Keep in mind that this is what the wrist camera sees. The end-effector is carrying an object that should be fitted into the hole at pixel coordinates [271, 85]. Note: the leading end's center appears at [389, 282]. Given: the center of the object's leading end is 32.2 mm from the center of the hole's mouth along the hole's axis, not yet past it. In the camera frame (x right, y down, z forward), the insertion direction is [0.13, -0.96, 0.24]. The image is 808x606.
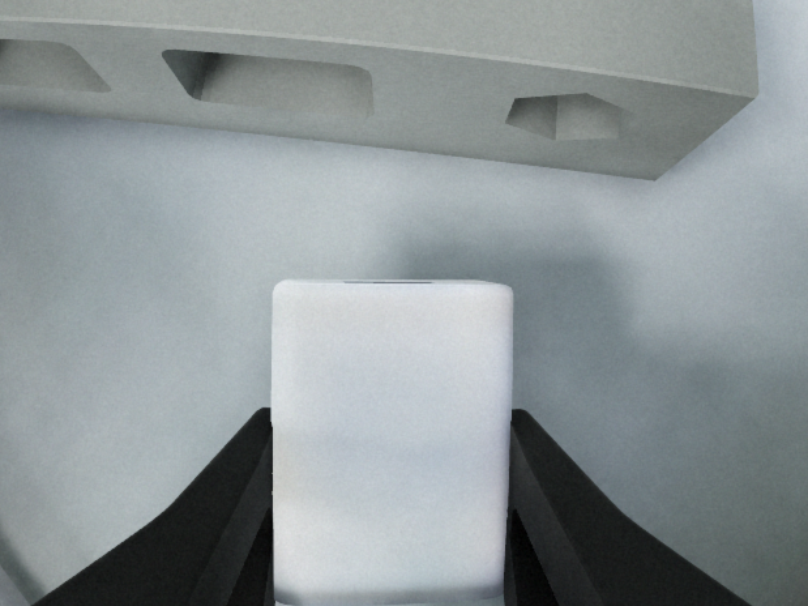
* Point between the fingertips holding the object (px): [392, 440]
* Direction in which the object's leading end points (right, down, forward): [0.01, -1.00, 0.08]
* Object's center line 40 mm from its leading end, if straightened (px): [354, 550]
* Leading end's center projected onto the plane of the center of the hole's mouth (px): [413, 79]
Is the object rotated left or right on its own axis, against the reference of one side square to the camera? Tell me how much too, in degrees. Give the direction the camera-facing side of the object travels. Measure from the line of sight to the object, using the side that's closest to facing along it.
Right, 6°
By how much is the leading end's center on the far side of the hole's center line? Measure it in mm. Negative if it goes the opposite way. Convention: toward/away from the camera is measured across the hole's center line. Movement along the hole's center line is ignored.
-12.1
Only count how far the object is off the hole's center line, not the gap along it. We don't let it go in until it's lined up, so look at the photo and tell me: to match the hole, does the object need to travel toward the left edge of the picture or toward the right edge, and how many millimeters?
Toward the left edge, 23.0 mm
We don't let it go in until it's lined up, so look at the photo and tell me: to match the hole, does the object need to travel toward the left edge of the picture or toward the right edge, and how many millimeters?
Toward the left edge, 23.0 mm
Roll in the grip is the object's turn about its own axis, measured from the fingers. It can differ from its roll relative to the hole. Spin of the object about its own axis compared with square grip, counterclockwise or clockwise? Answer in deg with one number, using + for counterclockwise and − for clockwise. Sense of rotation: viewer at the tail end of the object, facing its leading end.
-6
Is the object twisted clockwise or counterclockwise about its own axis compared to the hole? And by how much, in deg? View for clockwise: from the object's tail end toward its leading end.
Clockwise, 7°
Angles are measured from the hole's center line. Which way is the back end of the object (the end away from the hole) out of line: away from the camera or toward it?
Away from the camera
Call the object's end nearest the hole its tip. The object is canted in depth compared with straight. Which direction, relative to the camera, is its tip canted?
Toward the camera
